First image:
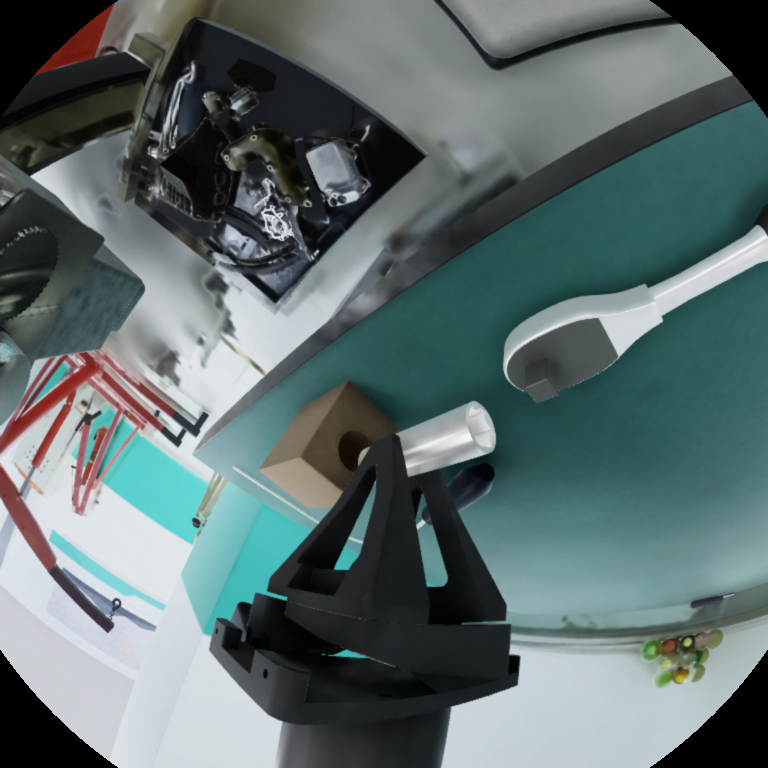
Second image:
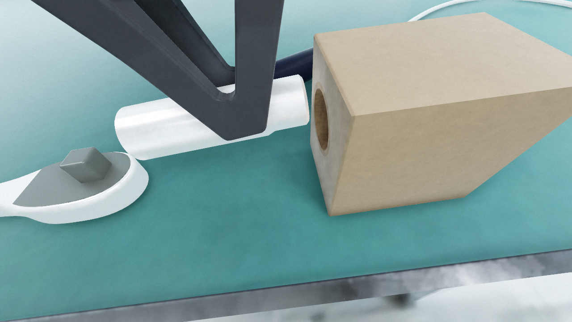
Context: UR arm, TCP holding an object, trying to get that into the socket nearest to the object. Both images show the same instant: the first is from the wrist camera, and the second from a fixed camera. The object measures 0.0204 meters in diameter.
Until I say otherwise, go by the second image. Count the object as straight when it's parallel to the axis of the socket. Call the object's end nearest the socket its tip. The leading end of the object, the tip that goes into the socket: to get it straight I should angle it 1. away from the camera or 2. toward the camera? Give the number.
1
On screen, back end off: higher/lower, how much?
Lower, 3.7°
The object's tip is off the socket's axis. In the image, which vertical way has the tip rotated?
Up
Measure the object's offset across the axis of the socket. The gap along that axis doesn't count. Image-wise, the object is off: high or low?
High
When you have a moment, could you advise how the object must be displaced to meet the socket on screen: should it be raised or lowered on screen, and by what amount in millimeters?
Lowered, 7.9 mm
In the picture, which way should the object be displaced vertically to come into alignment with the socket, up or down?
Down
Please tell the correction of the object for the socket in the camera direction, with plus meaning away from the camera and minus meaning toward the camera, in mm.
-4.8 mm
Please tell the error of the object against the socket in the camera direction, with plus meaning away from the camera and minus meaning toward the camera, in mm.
+4.8 mm
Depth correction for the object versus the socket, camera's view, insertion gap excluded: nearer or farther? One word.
nearer
